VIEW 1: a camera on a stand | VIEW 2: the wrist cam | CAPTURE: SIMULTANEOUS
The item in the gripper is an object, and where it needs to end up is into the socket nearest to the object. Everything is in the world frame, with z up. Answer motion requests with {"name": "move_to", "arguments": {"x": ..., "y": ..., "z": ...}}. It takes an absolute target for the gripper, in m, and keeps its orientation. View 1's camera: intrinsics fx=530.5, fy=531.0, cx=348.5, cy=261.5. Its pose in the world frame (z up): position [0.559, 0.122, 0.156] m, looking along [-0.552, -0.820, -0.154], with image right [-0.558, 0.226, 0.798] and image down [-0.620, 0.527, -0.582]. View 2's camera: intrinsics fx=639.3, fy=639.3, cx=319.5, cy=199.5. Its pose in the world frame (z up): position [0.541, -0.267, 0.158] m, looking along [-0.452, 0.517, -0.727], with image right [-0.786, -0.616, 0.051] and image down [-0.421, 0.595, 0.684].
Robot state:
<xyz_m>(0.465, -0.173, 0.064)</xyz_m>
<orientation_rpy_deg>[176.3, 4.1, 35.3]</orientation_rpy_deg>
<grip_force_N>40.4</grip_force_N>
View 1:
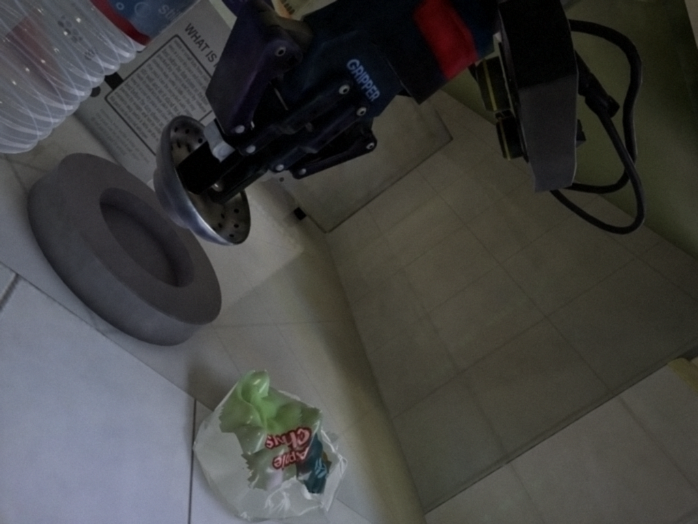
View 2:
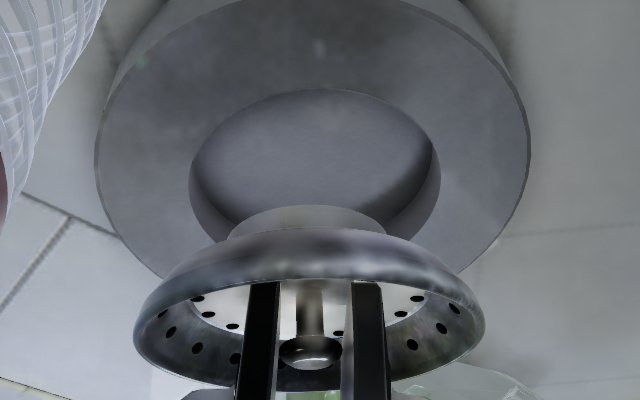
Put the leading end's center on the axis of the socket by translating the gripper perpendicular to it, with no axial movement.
{"name": "move_to", "arguments": {"x": 0.457, "y": -0.168, "z": 0.064}}
